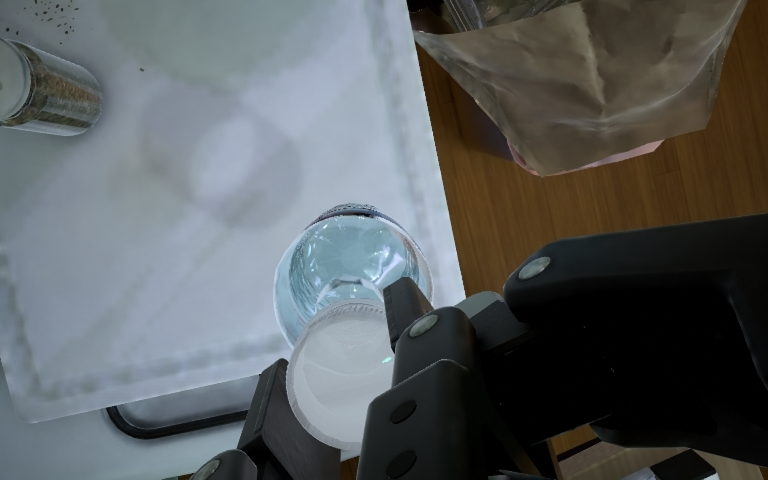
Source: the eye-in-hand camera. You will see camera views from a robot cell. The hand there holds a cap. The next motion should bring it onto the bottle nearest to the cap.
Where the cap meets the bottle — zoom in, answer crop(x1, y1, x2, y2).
crop(200, 210, 470, 480)
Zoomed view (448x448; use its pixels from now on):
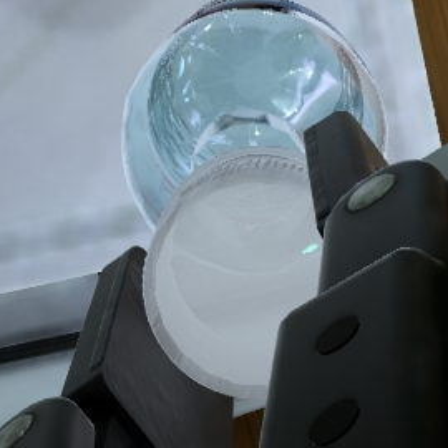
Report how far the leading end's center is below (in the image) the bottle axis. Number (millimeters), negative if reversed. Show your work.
Leading end at [264, 255], bottle at [250, 184]
Gap along the axis ≈ 71.9 mm
Pushed straight on, it lands at [265, 150]
Its miss has a component of 34.2 px up in the image
Scale that way ≈ 5.13 px/mm
Offset = 34.2 / 5.13 = 6.7 mm
Answer: -6.7
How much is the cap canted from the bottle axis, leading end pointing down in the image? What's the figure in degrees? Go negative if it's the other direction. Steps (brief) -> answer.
Leading end at [264, 255]
10 mm back along its center line: [259, 277]
If it were straight, that would be at [264, 279]
The difference has a component of 1.7 px up in the image
At about 8.24 px/mm, that's 1.7 / 8.24 = 0.2 mm
Its rear end leans asin(0.2 / 10) = 1° that way, so its leading end points down in the image
Answer: 1
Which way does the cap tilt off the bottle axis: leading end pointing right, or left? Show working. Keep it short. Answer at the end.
Leading end at [264, 255]
10 mm back along its center line: [259, 277]
If it were straight, that would be at [264, 279]
The difference has a component of 5.1 px left
At about 8.46 px/mm, that's 5.1 / 8.46 = 0.6 mm
Its rear end leans asin(0.6 / 10) = 3° that way, so its leading end points right
Answer: right
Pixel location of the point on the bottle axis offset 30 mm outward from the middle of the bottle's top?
[247, 224]
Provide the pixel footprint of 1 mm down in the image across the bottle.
5.1
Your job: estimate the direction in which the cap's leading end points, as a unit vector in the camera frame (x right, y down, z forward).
[0.02, -0.08, 1.00]
